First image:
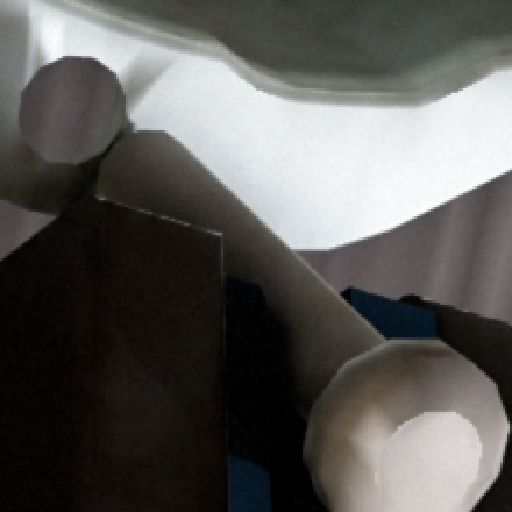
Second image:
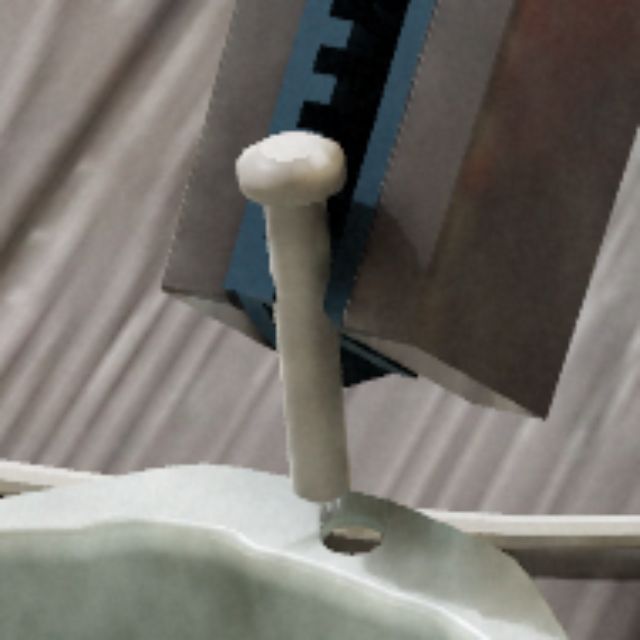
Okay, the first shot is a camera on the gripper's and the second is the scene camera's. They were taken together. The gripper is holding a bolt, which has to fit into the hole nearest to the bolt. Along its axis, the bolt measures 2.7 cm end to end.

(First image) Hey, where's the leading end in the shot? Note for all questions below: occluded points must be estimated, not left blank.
(138, 170)
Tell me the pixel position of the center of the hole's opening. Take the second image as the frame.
(352, 534)
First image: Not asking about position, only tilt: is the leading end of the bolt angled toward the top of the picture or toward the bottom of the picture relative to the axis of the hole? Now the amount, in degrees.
Up, 7°
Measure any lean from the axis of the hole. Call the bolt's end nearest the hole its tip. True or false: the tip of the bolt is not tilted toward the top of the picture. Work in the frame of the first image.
False
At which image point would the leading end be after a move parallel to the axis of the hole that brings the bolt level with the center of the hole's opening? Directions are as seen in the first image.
(125, 159)
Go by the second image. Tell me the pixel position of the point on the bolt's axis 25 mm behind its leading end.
(293, 178)
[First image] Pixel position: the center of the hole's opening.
(71, 110)
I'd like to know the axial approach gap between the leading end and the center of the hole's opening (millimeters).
1.7 mm
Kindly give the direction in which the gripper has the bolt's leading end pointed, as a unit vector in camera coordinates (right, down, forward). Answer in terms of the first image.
[-0.37, -0.34, 0.86]
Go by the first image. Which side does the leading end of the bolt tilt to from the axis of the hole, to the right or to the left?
Left
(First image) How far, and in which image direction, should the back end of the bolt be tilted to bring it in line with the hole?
2° to the left
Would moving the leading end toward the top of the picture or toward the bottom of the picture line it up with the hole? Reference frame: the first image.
Up
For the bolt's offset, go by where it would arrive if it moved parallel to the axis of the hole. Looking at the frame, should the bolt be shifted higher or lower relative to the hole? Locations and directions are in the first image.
Higher
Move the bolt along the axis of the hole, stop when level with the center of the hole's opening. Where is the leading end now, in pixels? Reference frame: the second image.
(323, 511)
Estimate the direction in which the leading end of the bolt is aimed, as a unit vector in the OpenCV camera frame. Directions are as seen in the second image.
[0.10, 0.85, 0.52]
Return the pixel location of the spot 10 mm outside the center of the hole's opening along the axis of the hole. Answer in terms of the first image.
(151, 174)
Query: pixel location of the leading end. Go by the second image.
(322, 493)
